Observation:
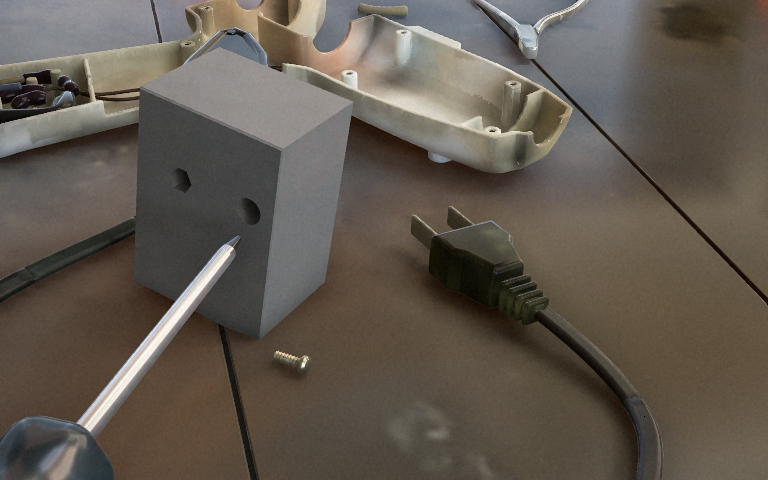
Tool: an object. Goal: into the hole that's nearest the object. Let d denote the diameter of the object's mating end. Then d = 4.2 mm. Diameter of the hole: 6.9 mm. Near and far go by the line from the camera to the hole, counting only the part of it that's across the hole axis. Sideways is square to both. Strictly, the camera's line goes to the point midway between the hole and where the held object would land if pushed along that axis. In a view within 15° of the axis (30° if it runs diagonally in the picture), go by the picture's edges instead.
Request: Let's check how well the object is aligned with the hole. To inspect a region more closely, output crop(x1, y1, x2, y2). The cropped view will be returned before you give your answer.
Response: crop(150, 160, 320, 330)
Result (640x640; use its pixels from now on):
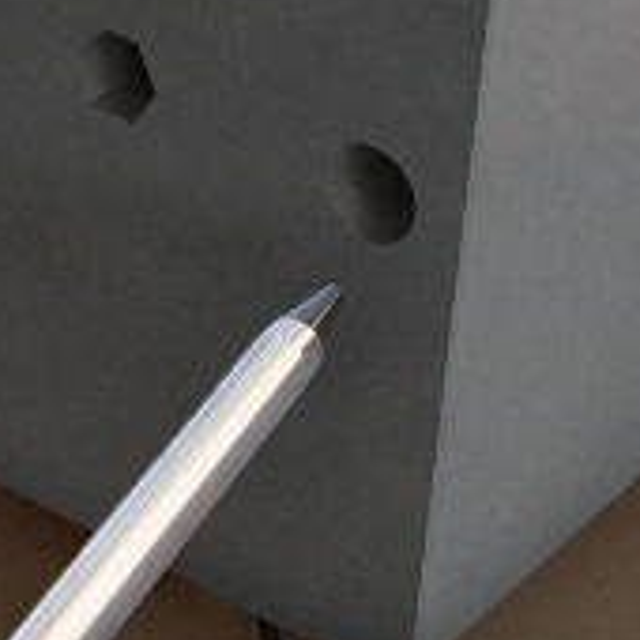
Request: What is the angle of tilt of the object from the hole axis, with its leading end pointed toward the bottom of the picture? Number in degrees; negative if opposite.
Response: -9
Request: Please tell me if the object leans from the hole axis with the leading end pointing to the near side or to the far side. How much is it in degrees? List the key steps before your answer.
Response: Leading end at (333, 293)
30 mm back along its center line: (139, 540)
If it were straight, that would be at (18, 526)
The difference has a component of 73.7 px to the near side
At about 11.48 px/mm, that's 73.7 / 11.48 = 6.4 mm
Its back end leans asin(6.4 / 30) = 12° that way, so its leading end points to the far side
Final answer: 12° to the far side
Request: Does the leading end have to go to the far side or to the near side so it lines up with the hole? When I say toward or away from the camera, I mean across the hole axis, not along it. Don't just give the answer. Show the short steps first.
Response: Leading end at (333, 293), hole at (369, 193)
Gap along the axis ≈ 4.2 mm
Pushed straight in, it lands at (373, 264)
Its miss has a component of 39.0 px to the far side
Scale that way ≈ 11.35 px/mm
Offset = 39.0 / 11.35 = 3.4 mm
Final answer: near side
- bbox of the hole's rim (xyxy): [323, 142, 416, 244]
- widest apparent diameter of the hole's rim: 112 px
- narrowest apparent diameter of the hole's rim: 80 px
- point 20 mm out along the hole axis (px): (169, 336)
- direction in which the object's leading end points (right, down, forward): [0.24, -0.45, 0.86]
